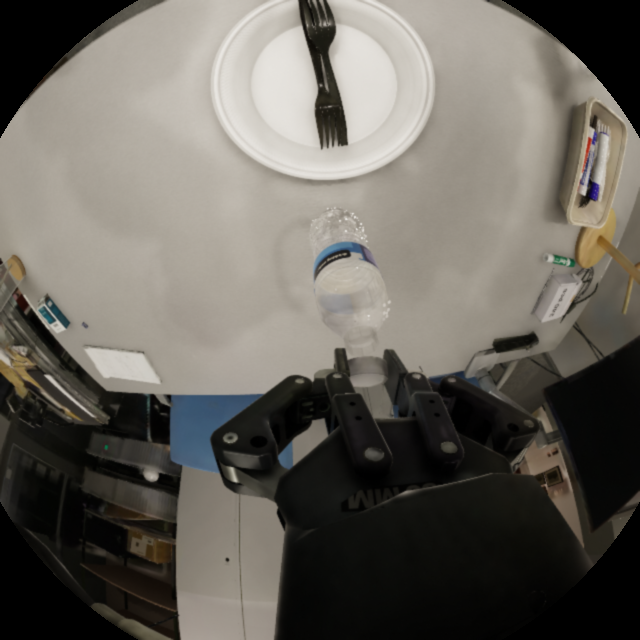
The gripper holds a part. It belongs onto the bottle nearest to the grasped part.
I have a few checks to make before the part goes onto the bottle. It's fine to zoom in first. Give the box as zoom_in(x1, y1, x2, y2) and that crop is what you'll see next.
zoom_in(320, 300, 420, 400)
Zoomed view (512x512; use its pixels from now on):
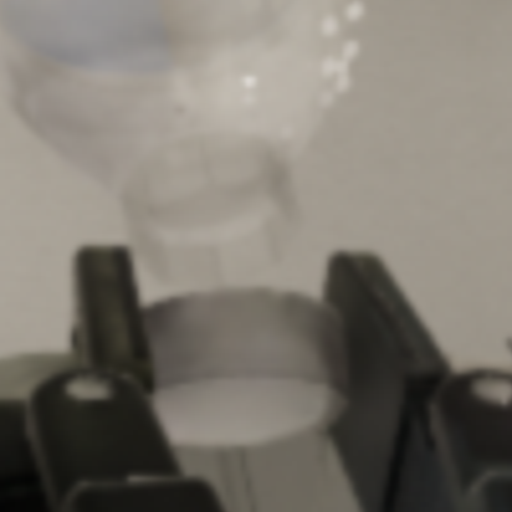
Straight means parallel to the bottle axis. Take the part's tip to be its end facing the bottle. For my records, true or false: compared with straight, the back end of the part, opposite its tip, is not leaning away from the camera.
False
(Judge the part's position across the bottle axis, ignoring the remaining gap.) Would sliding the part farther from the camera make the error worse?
No
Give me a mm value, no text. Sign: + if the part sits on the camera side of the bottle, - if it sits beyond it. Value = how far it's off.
3.4
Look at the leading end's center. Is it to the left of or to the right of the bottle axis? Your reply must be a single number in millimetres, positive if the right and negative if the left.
-0.8
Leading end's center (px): (229, 328)
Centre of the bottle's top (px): (217, 239)
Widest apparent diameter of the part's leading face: 229 px
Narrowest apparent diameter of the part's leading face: 81 px
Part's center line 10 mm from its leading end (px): (232, 402)
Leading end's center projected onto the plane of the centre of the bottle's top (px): (208, 226)
